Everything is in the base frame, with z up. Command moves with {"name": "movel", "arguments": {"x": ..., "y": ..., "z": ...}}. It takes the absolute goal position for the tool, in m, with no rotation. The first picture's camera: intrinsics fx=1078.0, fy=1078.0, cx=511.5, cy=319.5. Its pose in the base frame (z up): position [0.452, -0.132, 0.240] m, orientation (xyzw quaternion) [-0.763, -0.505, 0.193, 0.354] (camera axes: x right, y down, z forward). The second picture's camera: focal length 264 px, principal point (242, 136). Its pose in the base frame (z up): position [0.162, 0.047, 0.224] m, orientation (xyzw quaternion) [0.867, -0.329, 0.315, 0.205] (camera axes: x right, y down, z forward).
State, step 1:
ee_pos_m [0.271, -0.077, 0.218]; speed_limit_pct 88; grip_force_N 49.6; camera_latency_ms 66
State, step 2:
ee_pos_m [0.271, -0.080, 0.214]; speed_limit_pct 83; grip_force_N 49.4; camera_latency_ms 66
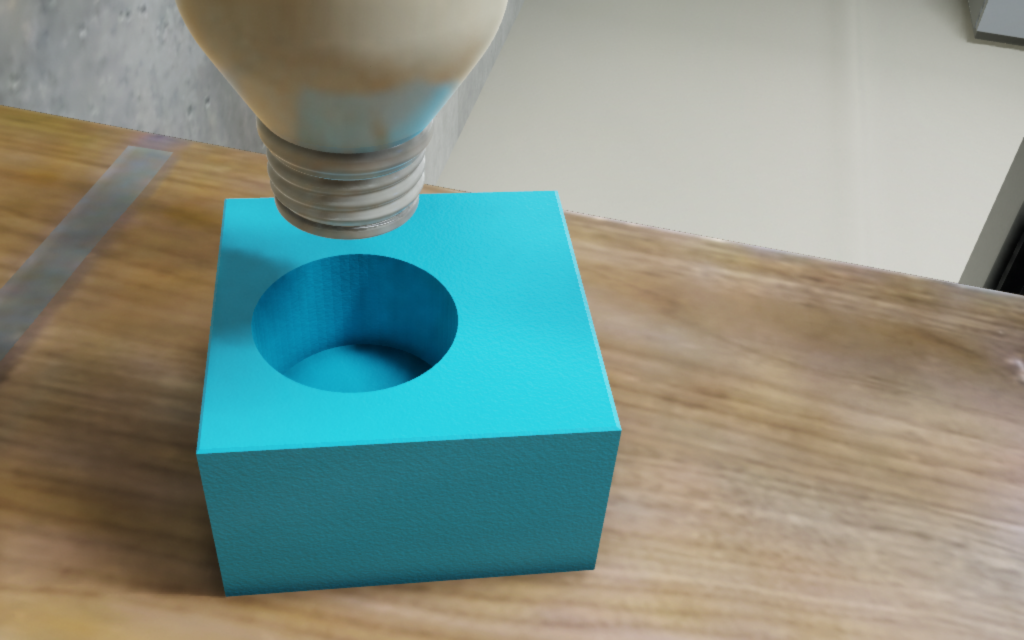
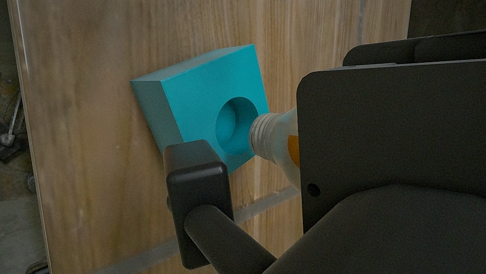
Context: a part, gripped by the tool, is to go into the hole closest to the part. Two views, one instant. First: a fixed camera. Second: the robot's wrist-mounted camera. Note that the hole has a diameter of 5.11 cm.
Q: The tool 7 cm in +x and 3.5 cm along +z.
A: {"name": "movel", "arguments": {"x": 0.341, "y": -0.080, "z": 0.249}}

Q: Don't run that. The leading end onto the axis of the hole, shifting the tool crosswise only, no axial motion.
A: {"name": "movel", "arguments": {"x": 0.276, "y": -0.081, "z": 0.214}}

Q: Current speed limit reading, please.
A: 83%
